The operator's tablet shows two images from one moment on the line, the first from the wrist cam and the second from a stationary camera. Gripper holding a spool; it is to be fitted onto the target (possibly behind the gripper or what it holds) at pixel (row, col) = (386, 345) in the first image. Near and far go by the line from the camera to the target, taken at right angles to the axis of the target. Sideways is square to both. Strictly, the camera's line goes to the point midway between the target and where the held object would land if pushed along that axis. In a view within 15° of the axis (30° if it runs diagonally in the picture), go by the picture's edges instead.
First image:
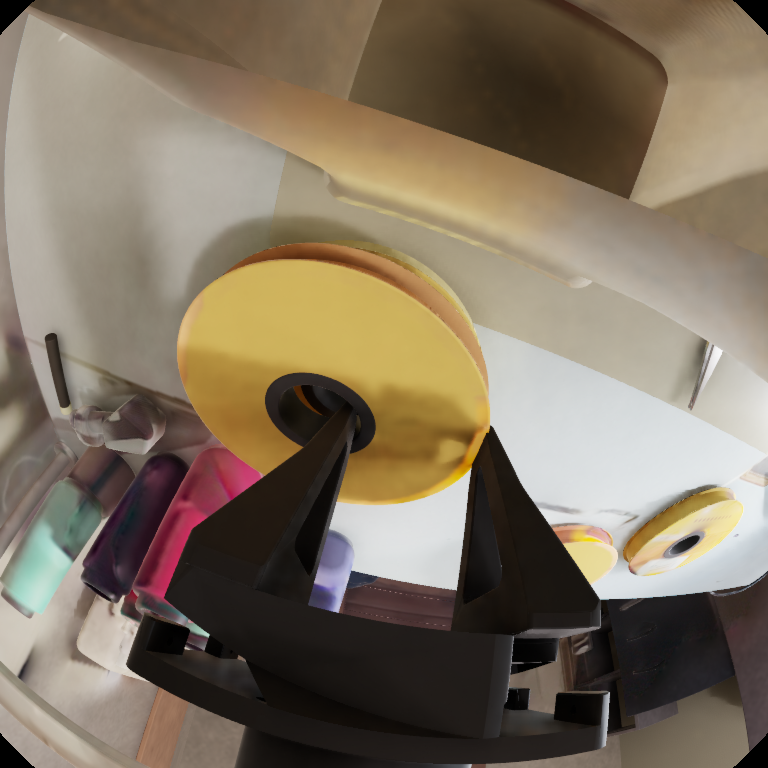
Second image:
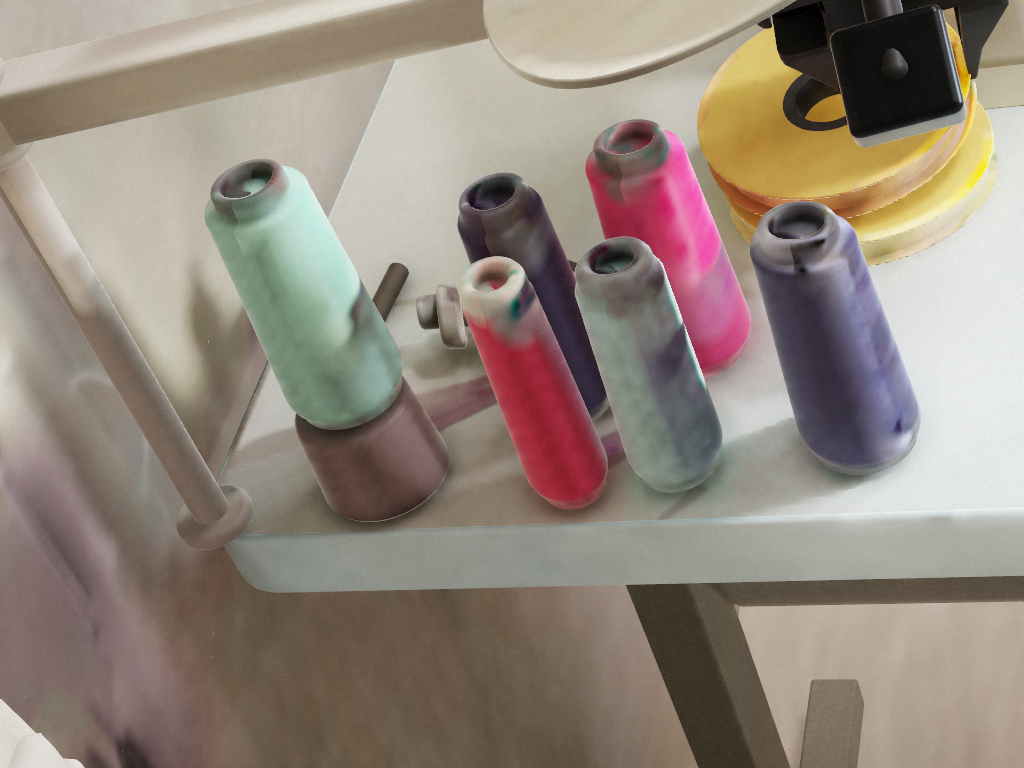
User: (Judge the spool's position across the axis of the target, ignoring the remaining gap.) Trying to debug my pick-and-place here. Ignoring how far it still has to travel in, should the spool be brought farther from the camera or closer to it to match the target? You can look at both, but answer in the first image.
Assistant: Farther
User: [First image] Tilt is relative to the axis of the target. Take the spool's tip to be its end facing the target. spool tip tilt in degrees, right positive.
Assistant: 2
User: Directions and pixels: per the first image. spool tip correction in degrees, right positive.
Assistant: -2
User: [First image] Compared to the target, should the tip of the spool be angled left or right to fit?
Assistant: Left.
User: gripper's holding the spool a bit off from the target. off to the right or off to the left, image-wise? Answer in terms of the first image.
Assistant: to the left
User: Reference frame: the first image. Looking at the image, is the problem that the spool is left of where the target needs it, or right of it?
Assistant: It's left of it.
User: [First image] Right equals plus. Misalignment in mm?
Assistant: -5 mm
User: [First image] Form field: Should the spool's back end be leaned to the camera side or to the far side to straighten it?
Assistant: The back end should be leaned 8° to the camera side.
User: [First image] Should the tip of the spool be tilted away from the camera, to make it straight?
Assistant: Yes
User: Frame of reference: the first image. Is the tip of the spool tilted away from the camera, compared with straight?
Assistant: No
